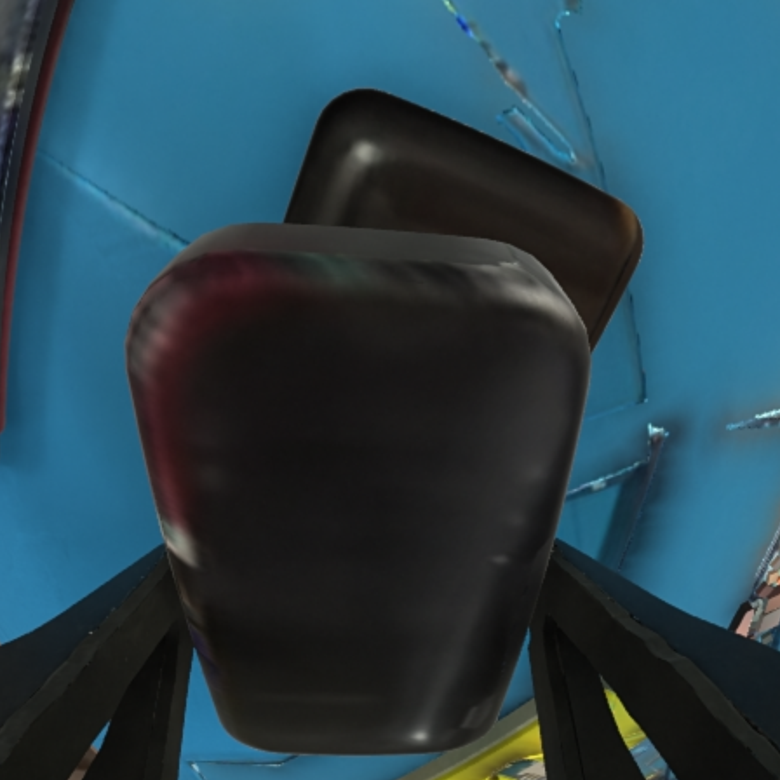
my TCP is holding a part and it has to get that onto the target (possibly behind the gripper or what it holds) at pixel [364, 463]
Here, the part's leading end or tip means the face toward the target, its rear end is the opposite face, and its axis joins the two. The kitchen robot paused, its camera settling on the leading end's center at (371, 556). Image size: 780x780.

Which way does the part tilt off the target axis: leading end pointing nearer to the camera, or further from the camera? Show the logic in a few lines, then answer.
If it were straight, the part would be seen about 41° from end-on
It's seen about 49° from end-on
Its rear end leans 49 - 41 = 8° further from the camera, so its leading end points nearer to the camera
Final answer: nearer
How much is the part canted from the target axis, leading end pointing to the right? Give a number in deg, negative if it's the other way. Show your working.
Leading end at (371, 556)
10 mm back along its center line: (373, 600)
If it were straight, that would be at (371, 595)
The difference has a component of 1.2 px to the right
At about 6.08 px/mm, that's 1.2 / 6.08 = 0.2 mm
Its rear end leans asin(0.2 / 10) = 1° that way, so its leading end points to the left
Final answer: -1
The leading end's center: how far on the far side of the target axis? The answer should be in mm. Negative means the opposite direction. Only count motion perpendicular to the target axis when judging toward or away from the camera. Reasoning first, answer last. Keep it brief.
Leading end at (371, 556), target at (364, 463)
Gap along the axis ≈ 20.0 mm
Pushed straight on, it lands at (370, 494)
Its miss has a component of 30.6 px further from the camera
Scale that way ≈ 4.08 px/mm
Offset = 30.6 / 4.08 = 7.5 mm
Final answer: +7.5
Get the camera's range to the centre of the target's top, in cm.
11.6 cm
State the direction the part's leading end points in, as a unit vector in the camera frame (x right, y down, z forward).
[0.01, -0.47, 0.88]
